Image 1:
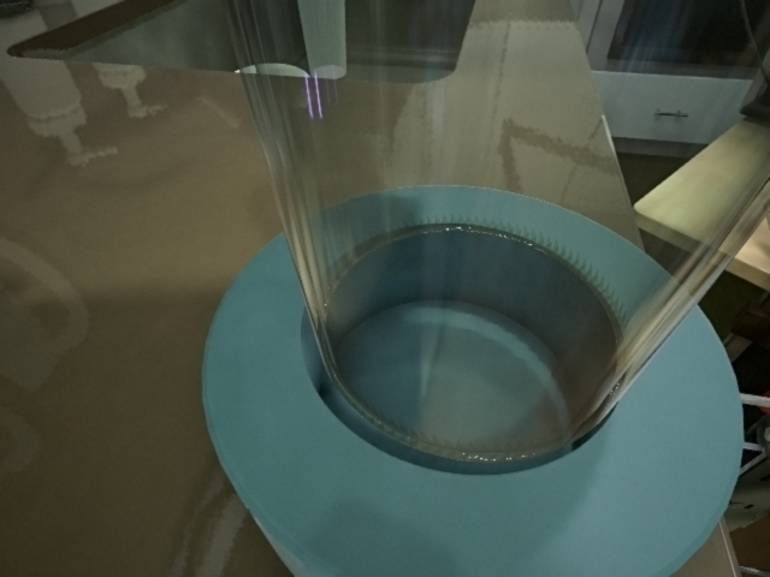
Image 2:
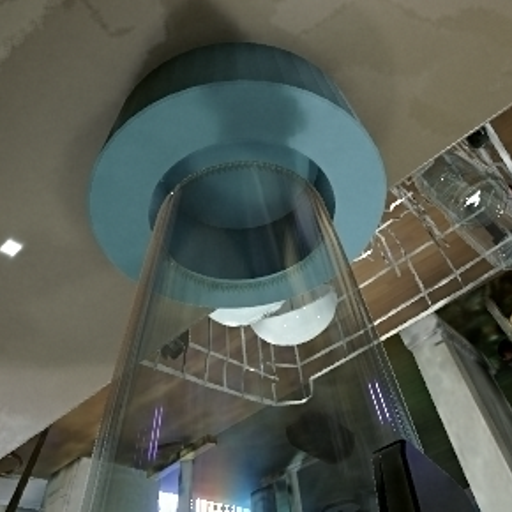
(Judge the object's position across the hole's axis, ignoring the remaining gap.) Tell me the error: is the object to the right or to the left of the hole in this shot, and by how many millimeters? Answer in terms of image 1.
To the right, 1.8 millimeters

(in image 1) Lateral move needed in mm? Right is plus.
-1.8 mm

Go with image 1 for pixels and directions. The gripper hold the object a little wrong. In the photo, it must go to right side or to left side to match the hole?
Left side

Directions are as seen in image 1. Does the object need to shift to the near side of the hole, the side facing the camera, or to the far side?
far

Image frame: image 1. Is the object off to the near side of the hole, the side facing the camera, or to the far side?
near
